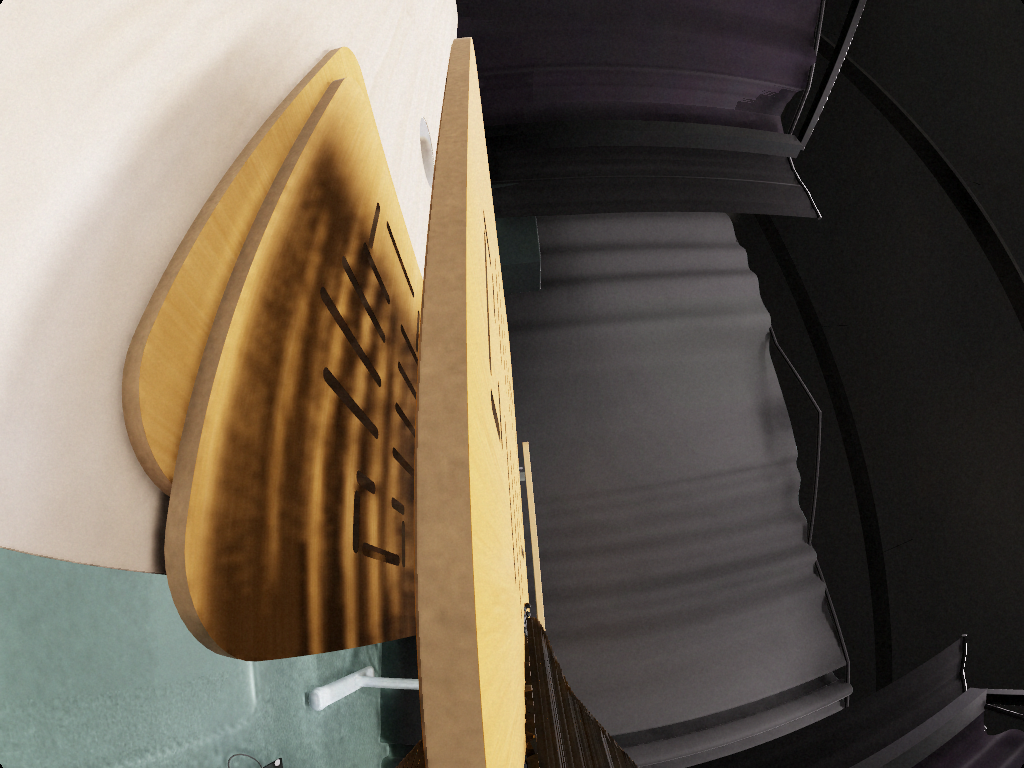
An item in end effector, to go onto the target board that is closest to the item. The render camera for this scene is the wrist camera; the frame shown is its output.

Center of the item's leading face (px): [491, 422]
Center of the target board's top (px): [388, 389]
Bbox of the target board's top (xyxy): [178, 60, 444, 670]
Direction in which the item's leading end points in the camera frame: [-1.00, 0.09, 0.02]
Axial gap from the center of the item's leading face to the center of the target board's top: 31 mm
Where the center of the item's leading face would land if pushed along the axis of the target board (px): [373, 431]
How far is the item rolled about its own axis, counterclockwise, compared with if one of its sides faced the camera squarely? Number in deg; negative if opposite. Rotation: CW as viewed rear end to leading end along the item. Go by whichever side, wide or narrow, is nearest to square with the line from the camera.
-24
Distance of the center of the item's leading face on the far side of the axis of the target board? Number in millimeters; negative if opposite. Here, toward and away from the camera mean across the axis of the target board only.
-17
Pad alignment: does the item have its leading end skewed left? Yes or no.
Yes
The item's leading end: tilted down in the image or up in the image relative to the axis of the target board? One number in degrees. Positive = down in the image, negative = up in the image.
0
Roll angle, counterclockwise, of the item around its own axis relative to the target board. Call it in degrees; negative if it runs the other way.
0
